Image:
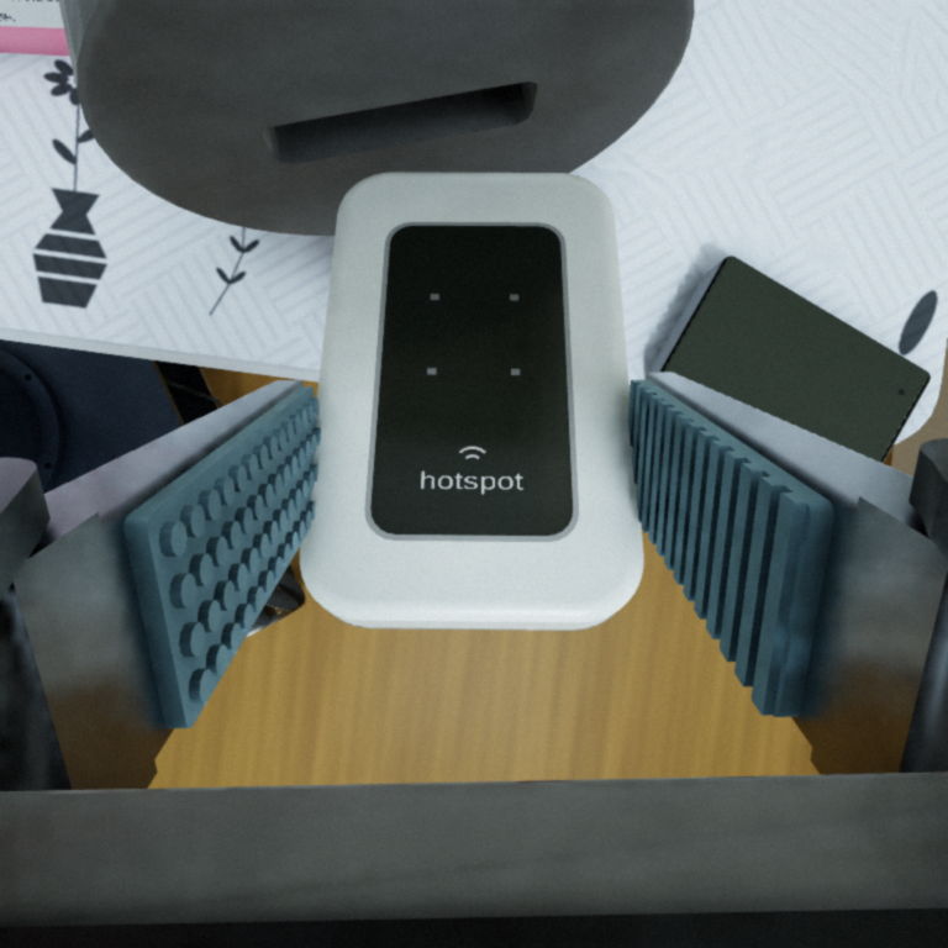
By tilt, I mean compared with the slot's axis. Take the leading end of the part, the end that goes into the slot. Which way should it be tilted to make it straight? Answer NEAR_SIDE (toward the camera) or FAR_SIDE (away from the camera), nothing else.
NEAR_SIDE

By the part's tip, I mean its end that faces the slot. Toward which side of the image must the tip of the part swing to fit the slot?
Left

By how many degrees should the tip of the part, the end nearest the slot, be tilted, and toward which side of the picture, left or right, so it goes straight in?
10° to the left

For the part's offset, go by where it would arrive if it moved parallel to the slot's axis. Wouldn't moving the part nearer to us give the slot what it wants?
Yes

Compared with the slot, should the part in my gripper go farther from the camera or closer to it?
It should go closer to the camera.

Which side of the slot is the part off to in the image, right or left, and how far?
Right, 13 mm

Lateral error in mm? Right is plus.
13 mm
